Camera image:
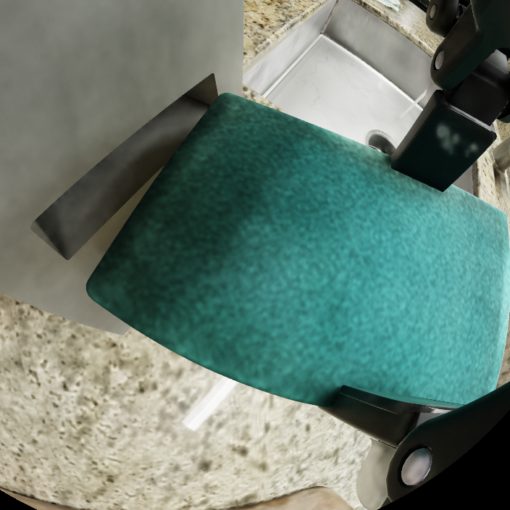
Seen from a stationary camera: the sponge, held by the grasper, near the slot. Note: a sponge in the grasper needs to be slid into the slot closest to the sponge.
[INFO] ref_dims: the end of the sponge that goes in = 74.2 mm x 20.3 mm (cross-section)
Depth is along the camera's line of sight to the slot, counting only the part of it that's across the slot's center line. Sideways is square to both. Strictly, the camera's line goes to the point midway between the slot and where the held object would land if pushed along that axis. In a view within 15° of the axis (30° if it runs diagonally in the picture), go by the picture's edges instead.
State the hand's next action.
Swing the sponge's tail end 6 degrees down in the image and 10 degrees toward the camera, pivoting on its leading end. Twist it 3 degrees clockwise, as seen from its tail end. Shift the sponge 4.1 mm up in the image and 2.7 mm toward the camera. Then guide it straight in.

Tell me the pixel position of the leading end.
(165, 184)

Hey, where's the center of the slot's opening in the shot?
(145, 154)

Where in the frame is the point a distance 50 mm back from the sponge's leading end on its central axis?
(333, 256)

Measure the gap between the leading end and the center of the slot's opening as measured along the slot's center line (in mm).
9.4 mm

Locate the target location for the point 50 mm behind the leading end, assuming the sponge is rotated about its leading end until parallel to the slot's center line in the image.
(330, 280)

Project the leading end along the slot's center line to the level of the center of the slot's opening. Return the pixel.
(142, 168)

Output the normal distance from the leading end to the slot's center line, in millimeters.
4.9 mm
